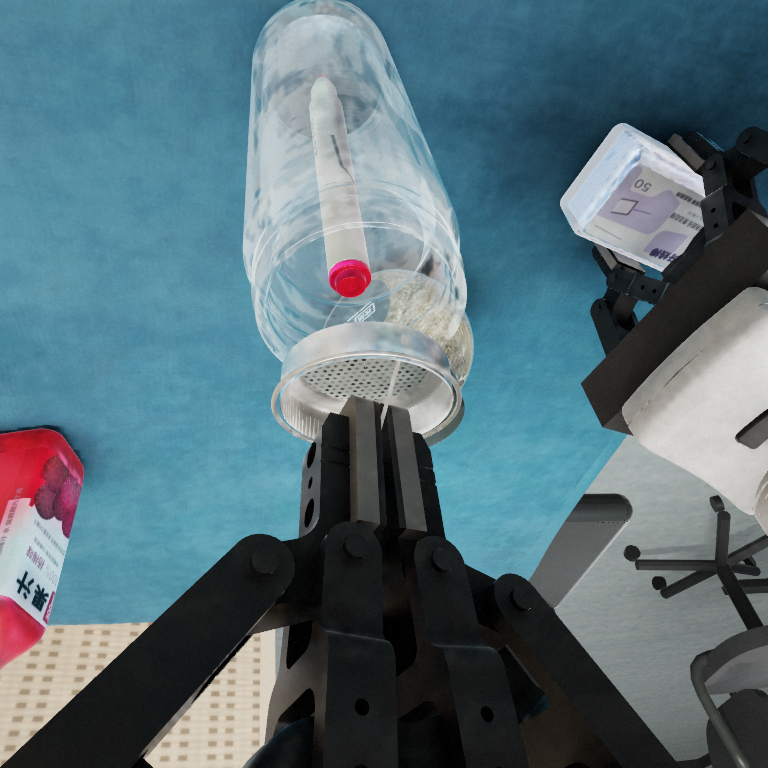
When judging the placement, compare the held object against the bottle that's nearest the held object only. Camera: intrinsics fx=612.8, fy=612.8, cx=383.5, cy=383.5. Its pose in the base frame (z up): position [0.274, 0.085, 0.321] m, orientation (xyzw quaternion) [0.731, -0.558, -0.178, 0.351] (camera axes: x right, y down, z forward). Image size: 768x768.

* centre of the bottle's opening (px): [363, 312]
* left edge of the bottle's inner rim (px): [267, 328]
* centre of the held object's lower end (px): [365, 366]
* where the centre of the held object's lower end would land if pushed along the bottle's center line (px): [361, 343]
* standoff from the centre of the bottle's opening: 9.9 mm
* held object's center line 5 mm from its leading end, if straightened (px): [367, 379]

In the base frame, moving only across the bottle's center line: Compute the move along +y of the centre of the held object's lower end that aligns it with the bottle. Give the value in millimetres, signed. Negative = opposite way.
3.0

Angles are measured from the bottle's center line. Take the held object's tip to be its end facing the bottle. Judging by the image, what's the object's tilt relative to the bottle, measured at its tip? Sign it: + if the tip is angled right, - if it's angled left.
6°

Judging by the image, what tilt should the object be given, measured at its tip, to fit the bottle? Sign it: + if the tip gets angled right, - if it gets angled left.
-6°

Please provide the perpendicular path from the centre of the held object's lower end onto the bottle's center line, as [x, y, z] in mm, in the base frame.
[10.9, 3.0, 0.0]
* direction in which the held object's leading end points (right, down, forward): [-0.05, -0.84, 0.54]

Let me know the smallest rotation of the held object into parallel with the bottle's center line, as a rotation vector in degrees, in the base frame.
[1, 12, 0]

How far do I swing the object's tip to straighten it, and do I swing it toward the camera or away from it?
11°, away from the camera

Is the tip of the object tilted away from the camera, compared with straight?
No
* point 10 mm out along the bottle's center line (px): [367, 336]

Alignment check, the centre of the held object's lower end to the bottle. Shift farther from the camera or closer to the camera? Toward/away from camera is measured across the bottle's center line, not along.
closer

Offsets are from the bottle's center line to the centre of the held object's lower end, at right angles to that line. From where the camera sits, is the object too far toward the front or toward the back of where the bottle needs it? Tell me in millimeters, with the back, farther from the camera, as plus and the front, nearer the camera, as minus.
+11.2 mm
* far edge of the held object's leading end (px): [373, 405]

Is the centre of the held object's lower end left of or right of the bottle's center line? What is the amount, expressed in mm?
1.8 mm left

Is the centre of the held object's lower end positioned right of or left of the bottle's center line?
left
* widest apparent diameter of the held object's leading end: 157 px
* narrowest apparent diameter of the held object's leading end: 89 px
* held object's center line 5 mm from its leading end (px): [366, 381]
